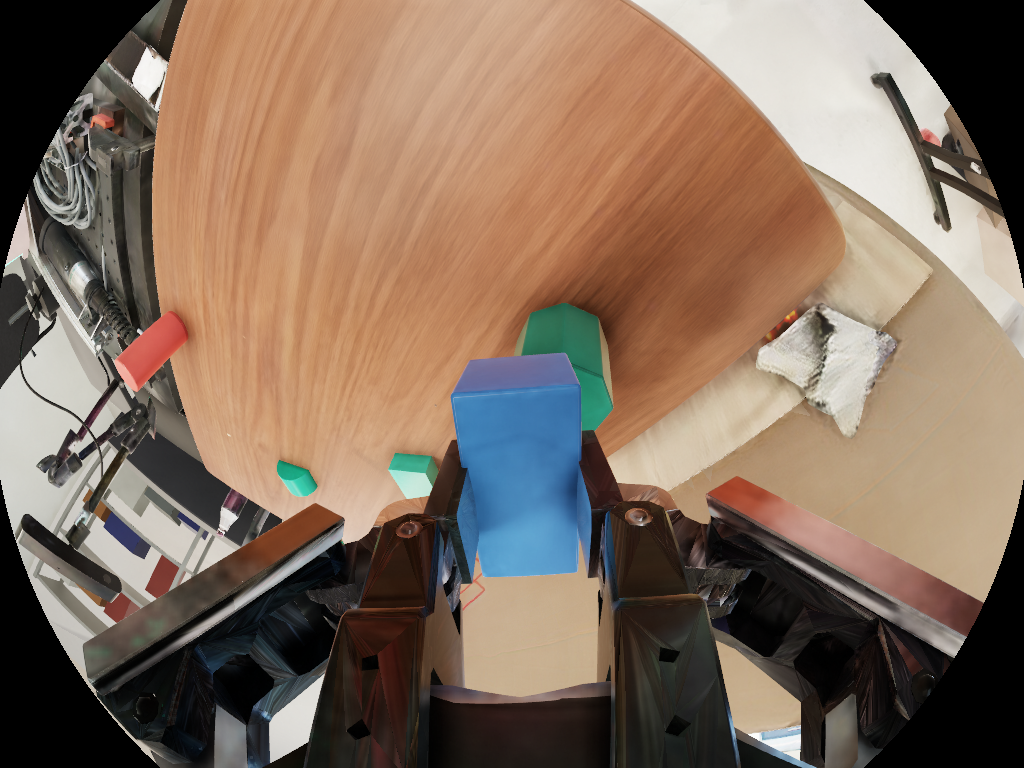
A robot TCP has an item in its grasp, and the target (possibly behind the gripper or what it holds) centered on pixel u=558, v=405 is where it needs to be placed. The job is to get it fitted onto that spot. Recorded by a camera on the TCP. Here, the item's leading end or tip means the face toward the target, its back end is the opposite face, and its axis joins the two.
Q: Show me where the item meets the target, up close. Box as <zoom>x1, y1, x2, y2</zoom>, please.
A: <zoom>390, 310, 660, 580</zoom>
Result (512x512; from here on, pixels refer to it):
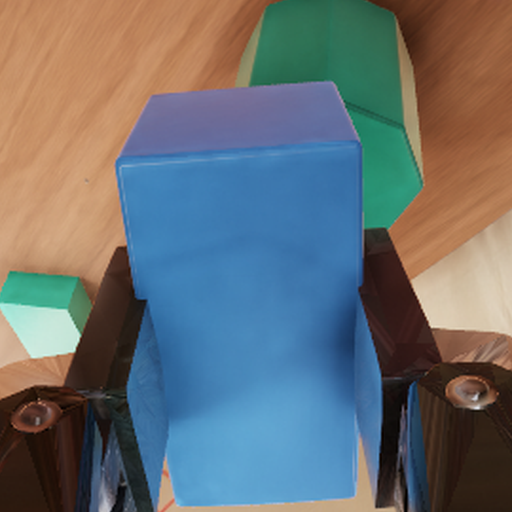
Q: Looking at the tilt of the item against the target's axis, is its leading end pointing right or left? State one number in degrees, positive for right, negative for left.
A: -6
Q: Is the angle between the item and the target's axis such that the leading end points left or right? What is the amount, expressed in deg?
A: 6° left
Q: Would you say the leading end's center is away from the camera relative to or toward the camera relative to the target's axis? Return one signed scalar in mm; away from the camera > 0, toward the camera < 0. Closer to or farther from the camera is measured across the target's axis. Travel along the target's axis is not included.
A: 1
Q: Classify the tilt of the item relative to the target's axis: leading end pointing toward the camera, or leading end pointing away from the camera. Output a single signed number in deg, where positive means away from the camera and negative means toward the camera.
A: 23
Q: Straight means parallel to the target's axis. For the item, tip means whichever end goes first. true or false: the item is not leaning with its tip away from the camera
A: false
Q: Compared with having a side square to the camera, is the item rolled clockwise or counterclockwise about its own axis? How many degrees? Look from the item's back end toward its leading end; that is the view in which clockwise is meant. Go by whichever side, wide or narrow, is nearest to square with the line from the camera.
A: 3° counterclockwise
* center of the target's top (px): x=319, y=181
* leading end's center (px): x=254, y=256
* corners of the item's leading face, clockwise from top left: x=148, y=92, x=334, y=79, x=340, y=386, x=189, y=395
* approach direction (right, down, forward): [0.15, -0.65, 0.74]
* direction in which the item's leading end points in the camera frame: [0.03, -0.32, 0.95]
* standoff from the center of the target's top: 19 mm
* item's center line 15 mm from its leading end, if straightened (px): x=242, y=330
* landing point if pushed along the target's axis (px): x=267, y=177
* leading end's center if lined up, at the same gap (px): x=312, y=261
